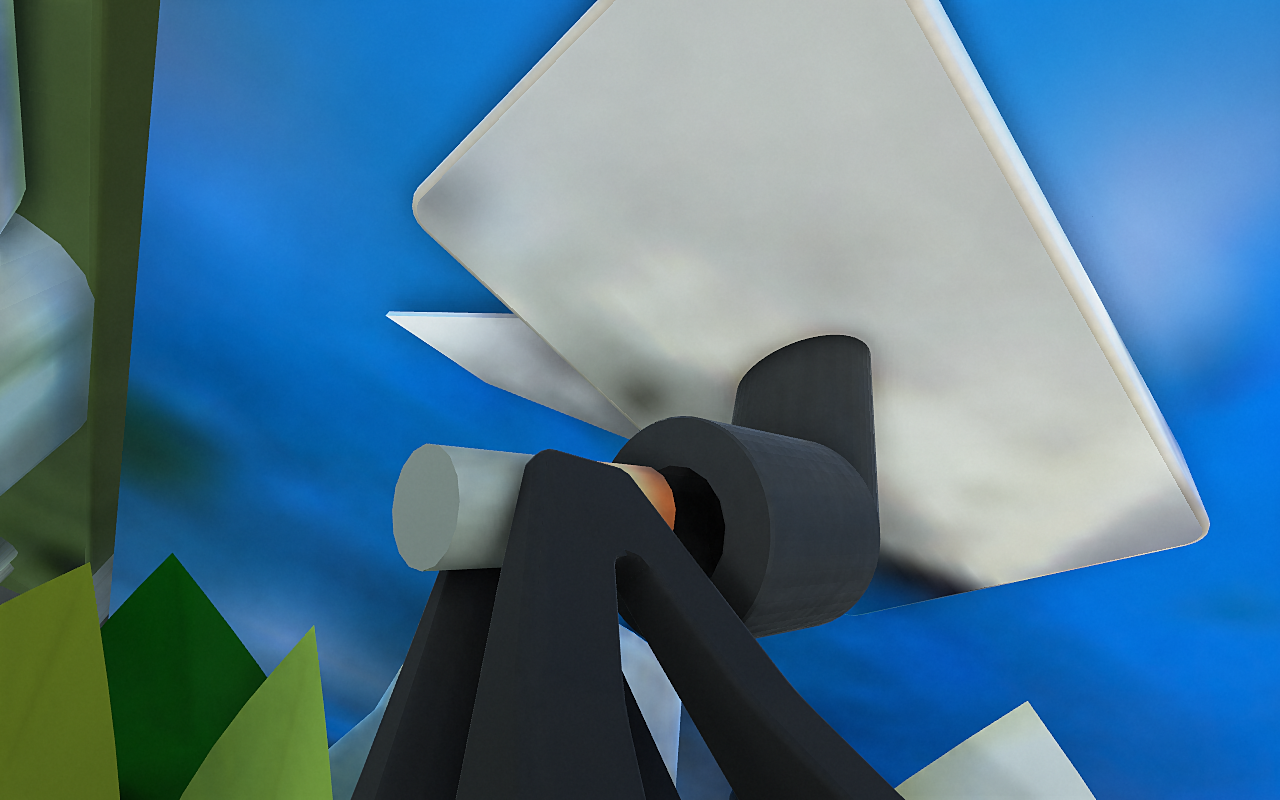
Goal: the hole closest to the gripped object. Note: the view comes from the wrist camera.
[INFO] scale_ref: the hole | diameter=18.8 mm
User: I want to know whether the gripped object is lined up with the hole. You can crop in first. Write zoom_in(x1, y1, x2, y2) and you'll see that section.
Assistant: zoom_in(300, 350, 740, 790)
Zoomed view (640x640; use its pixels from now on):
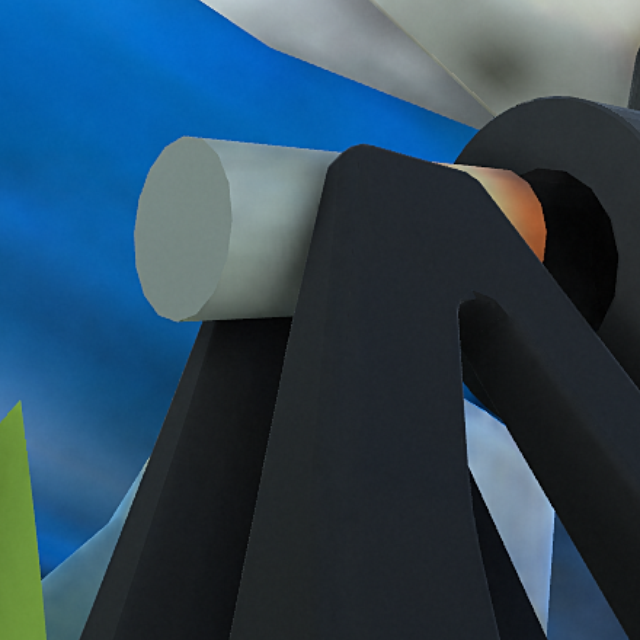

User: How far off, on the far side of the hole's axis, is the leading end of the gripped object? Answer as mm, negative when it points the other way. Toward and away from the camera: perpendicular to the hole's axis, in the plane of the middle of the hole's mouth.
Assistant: +3.5

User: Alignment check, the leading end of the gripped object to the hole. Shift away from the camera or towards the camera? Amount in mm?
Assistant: 3.5 mm towards

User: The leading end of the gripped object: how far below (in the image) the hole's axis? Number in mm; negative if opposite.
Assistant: -2.4

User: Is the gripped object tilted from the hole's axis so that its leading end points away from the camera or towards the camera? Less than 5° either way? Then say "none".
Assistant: none

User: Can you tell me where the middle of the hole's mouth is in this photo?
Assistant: (541, 261)

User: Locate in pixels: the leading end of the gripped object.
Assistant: (493, 236)

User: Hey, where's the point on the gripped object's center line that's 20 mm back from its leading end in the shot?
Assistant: (340, 231)

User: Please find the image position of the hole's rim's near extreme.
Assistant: (618, 264)

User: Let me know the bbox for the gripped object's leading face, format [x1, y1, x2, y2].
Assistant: [446, 168, 545, 304]

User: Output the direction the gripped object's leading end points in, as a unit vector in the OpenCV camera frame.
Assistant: [0.67, 0.14, 0.73]

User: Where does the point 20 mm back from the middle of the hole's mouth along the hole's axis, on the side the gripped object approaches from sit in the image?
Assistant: (396, 259)

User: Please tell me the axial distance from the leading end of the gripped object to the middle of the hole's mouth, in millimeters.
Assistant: 3.6

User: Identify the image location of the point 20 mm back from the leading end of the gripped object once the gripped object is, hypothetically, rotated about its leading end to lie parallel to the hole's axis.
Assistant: (340, 230)

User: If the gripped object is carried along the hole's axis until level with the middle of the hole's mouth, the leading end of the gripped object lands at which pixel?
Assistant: (516, 237)
